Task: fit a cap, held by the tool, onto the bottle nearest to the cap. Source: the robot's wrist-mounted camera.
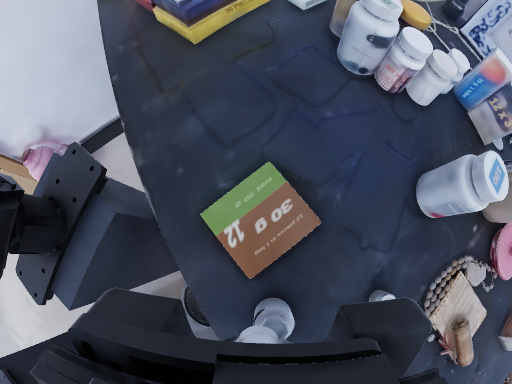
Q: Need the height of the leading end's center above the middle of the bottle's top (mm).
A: 14 mm

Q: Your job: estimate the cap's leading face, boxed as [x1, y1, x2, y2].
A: [238, 324, 278, 358]

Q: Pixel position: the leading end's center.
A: (258,342)

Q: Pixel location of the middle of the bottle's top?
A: (275,331)

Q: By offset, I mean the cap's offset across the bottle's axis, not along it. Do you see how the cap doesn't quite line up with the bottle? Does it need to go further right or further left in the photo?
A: It needs to go further right.

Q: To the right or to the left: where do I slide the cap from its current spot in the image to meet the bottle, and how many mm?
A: To the right, 12 mm

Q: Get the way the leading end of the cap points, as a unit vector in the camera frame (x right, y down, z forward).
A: [0.03, 0.11, 0.99]

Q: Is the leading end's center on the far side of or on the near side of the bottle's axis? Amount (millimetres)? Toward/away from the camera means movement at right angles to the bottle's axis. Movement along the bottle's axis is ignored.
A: far side, 1 mm

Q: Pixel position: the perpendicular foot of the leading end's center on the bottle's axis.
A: (276,339)

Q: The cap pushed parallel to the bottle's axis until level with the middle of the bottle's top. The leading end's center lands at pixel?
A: (258,333)

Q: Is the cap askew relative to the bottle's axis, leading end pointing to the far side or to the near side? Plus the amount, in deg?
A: near side, 4°

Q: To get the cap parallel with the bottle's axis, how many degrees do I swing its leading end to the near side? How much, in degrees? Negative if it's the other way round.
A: -4

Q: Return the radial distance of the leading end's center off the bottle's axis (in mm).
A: 12 mm
